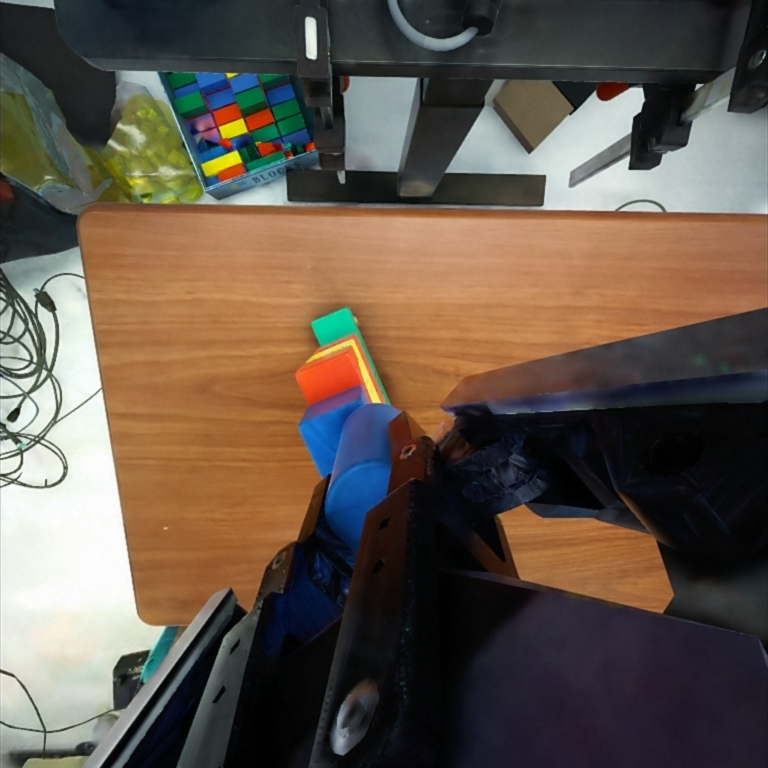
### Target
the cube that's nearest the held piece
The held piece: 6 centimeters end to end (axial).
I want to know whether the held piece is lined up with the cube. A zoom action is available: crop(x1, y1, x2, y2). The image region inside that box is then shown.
crop(220, 290, 520, 590)
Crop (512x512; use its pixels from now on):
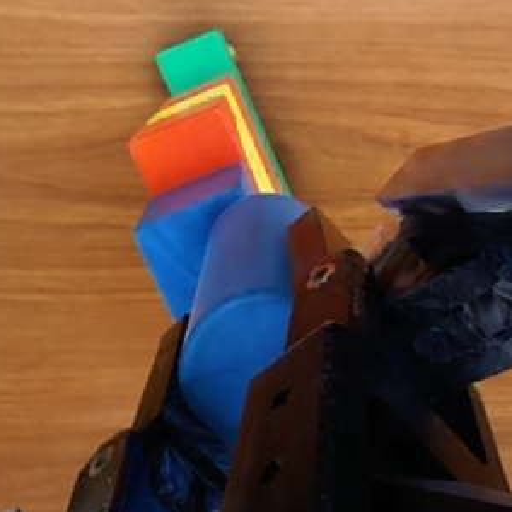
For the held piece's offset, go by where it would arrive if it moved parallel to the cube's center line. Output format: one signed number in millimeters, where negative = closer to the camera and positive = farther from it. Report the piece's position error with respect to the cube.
-4.2
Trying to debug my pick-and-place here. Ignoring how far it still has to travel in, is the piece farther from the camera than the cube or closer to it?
Closer
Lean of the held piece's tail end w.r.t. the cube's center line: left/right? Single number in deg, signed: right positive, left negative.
-1
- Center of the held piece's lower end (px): (267, 250)
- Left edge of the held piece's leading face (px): (206, 245)
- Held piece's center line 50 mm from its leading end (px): (267, 346)
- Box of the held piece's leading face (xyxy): [207, 191, 326, 306]
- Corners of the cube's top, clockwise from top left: (128, 232), (240, 186), (285, 289), (178, 332)
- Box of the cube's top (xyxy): [128, 186, 285, 332]
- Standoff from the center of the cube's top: 0.7 mm
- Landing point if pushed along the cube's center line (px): (267, 249)
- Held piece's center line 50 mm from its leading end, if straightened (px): (272, 349)
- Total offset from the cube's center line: 15.1 mm
